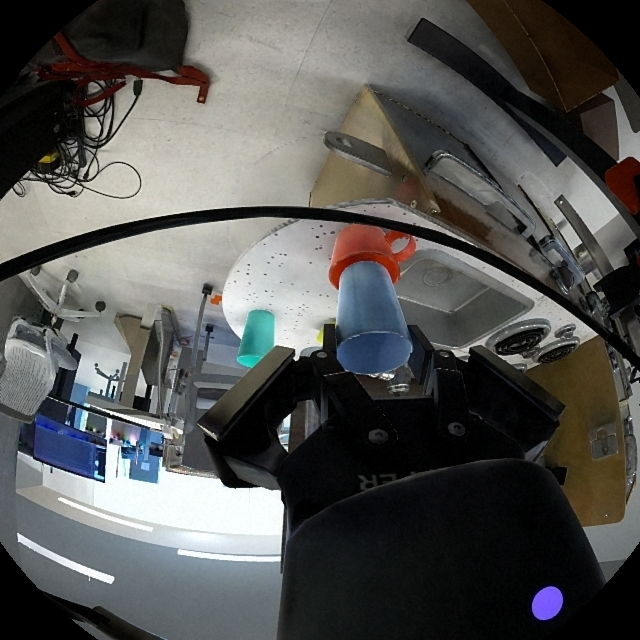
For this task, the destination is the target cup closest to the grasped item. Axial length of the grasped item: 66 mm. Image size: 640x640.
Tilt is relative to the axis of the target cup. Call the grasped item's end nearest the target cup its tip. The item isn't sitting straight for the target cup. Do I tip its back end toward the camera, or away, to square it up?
Away
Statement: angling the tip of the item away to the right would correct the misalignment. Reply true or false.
true
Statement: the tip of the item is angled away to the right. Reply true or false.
false
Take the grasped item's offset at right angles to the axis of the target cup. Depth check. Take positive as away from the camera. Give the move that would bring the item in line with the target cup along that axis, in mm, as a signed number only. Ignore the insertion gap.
+11.2
